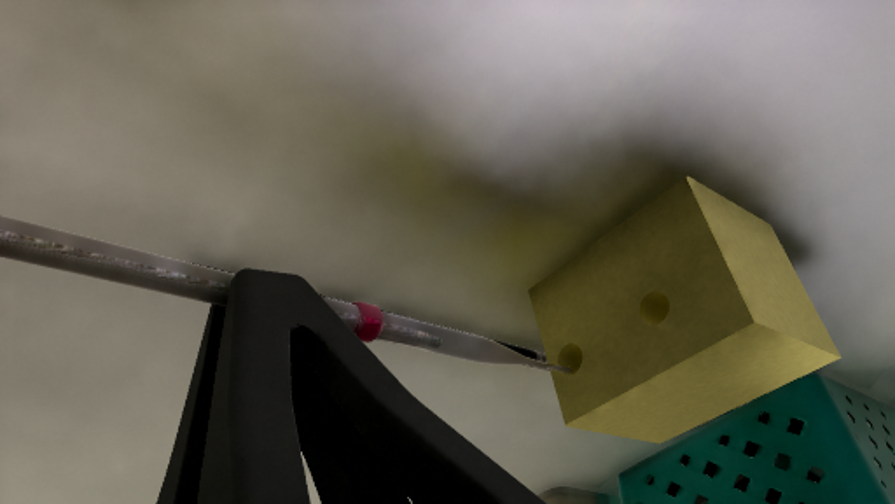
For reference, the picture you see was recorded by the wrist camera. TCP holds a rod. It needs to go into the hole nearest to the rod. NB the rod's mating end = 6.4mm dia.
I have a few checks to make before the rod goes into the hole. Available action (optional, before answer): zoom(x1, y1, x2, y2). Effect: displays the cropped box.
zoom(470, 280, 650, 460)
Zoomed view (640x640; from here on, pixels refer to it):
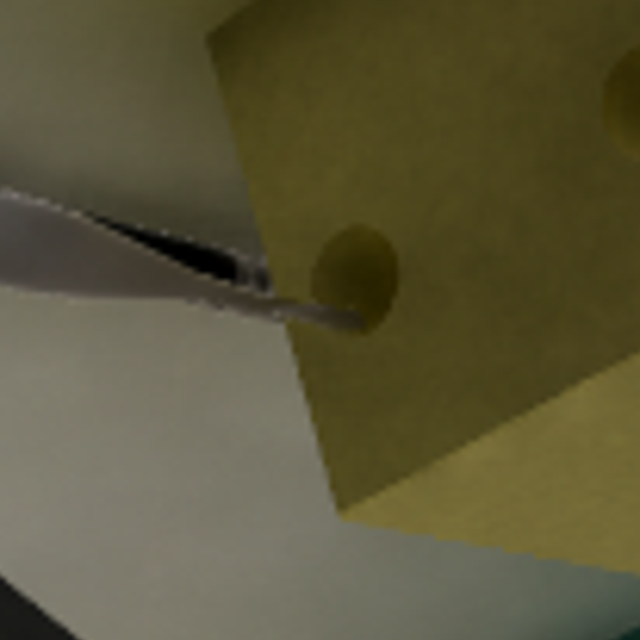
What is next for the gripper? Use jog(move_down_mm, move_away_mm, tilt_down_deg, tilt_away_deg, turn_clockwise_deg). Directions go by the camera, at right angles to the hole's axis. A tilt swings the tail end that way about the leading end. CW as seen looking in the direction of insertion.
jog(-3.2, 5.1, -1, 1, 0)
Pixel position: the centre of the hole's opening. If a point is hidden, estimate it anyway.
(354, 281)
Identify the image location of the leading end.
(362, 325)
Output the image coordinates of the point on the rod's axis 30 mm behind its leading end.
(90, 261)
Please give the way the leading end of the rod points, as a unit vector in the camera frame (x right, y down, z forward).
[0.74, 0.25, 0.62]
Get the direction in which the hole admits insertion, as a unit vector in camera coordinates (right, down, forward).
[0.75, 0.26, 0.60]
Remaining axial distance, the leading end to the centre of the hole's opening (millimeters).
4 mm
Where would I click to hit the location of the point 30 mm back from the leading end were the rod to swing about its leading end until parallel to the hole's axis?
(84, 255)
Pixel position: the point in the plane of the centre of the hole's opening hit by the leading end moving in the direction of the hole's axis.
(392, 333)
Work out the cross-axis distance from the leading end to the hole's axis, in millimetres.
6 mm
